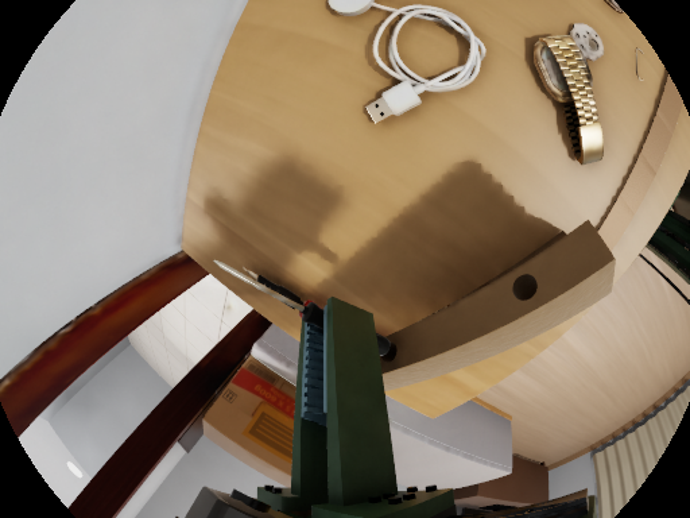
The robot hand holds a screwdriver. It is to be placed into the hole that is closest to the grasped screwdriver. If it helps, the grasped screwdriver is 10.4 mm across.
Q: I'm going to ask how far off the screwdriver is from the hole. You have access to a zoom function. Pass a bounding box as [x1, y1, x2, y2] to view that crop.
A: [330, 300, 470, 440]
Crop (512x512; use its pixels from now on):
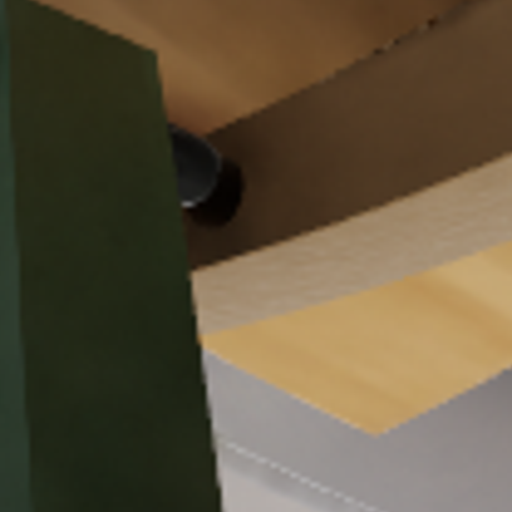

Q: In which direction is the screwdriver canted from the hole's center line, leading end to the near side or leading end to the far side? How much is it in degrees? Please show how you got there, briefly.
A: Leading end at [201, 176]
10 mm back along its center line: [150, 154]
If it were straight, that would be at [151, 162]
The difference has a component of 3.7 px to the far side
At about 4.93 px/mm, that's 3.7 / 4.93 = 0.8 mm
Its back end leans asin(0.8 / 10) = 5° that way, so its leading end points to the near side
Answer: near side, 5°
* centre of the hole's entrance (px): [214, 192]
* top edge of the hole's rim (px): [225, 156]
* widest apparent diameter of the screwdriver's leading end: 65 px
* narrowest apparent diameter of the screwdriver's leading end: 42 px
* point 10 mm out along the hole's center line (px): [166, 179]
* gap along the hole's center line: 3.3 mm
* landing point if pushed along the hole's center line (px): [216, 181]
